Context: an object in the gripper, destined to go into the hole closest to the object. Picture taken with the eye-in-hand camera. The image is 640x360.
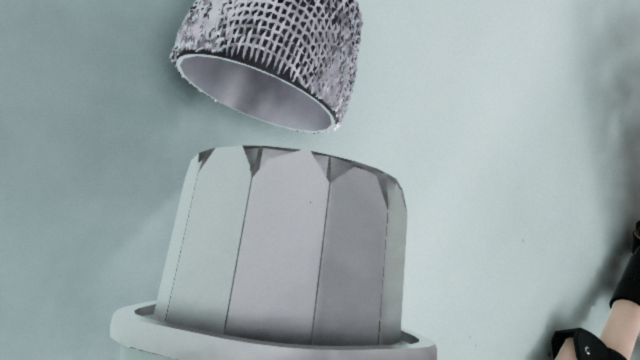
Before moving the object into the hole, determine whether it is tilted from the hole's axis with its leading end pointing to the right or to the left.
Left

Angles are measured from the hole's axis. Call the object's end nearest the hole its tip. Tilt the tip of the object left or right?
Right

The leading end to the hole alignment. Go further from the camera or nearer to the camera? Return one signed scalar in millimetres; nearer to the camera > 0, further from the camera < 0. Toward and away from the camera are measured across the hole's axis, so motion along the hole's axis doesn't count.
-26

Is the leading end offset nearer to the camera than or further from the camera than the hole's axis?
Nearer

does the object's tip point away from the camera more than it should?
yes

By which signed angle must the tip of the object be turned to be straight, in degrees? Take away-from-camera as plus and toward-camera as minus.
-10.1°

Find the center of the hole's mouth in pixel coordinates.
[258, 99]

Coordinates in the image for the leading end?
[298, 182]

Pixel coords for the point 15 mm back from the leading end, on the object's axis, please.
[288, 260]

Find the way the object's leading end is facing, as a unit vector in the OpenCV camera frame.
[0.11, -0.96, 0.27]

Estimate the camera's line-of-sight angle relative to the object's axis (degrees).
75.3°

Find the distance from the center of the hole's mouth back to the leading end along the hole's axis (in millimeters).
21 mm

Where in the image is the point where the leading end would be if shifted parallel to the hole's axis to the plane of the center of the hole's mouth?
[330, 88]
